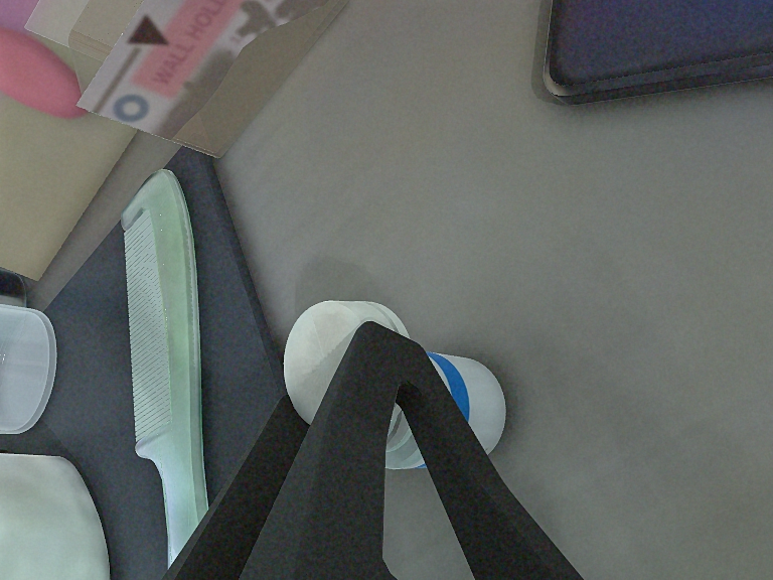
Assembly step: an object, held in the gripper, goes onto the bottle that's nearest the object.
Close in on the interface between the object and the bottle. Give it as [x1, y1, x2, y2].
[220, 220, 520, 520]
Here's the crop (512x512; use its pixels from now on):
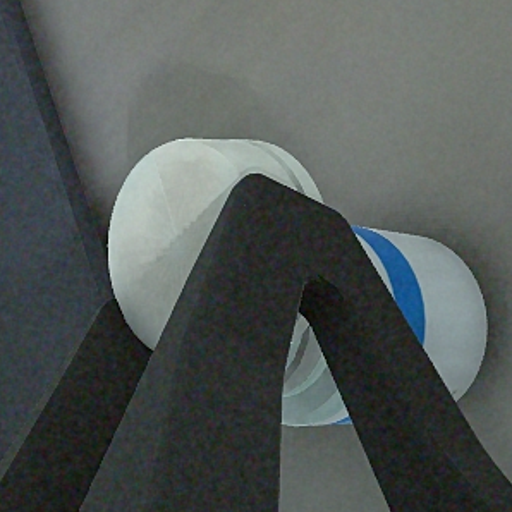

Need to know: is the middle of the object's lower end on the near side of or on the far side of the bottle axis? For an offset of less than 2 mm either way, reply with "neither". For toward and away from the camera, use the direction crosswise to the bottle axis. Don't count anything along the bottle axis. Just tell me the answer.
Near side
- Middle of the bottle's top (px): (250, 318)
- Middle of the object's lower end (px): (247, 247)
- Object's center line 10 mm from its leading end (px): (191, 249)
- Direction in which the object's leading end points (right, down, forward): [0.65, 0.06, 0.76]
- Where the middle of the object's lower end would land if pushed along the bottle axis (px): (293, 253)
